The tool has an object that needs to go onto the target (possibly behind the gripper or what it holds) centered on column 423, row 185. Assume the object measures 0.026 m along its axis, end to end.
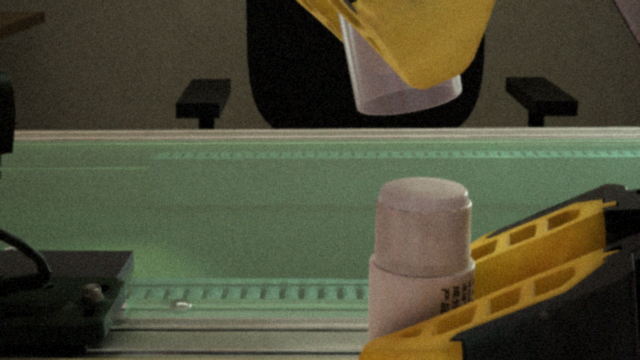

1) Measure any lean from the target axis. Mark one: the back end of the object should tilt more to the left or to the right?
right
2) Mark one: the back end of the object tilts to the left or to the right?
left
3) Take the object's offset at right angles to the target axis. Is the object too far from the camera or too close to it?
Too far from the camera, by 9 mm.
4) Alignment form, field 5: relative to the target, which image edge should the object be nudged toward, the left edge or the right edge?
Right edge
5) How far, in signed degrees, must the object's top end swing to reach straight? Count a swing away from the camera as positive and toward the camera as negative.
+4°
